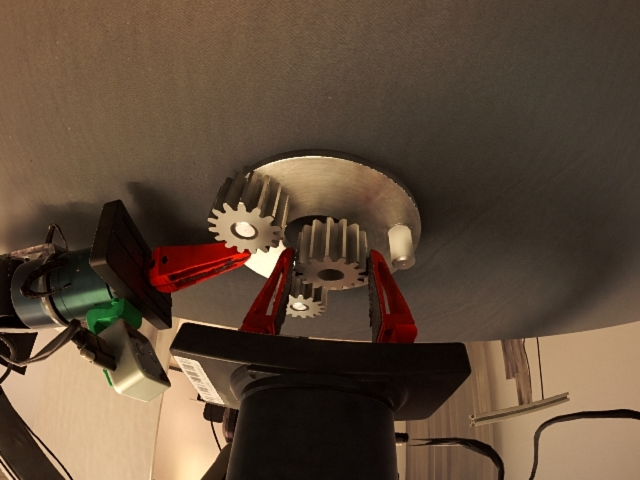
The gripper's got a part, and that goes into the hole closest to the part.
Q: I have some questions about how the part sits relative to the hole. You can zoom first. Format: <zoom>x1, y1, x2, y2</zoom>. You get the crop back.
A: <zoom>260, 100, 430, 270</zoom>
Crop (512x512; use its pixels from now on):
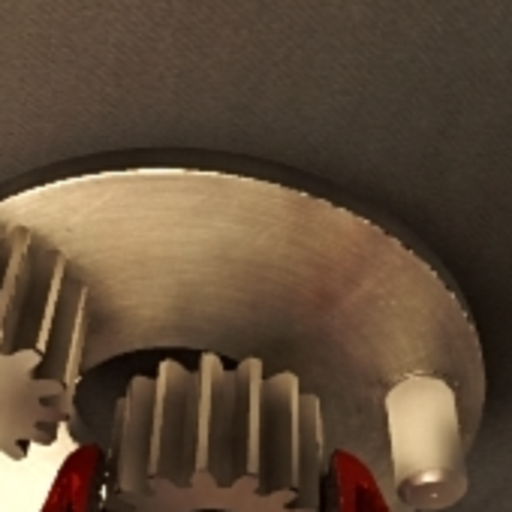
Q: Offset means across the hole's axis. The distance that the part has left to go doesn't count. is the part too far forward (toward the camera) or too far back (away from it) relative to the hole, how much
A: too far forward, 14.6 mm
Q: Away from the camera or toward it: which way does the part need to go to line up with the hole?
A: away
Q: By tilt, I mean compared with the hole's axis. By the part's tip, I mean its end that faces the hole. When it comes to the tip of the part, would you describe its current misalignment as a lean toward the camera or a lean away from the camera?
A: Toward
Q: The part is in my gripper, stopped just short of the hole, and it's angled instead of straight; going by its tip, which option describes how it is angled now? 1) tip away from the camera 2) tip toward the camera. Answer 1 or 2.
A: 2
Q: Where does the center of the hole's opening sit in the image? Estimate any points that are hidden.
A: (177, 425)
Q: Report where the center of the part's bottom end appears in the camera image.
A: (219, 417)
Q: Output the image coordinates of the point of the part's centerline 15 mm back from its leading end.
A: (216, 480)
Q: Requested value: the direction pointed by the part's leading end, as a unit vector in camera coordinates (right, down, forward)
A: [0.07, -0.82, 0.56]
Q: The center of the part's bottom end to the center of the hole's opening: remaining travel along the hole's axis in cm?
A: 0.86 cm
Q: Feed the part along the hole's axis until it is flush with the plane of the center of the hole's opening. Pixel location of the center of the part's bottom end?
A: (220, 385)
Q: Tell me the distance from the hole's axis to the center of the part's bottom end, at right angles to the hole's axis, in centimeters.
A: 1.70
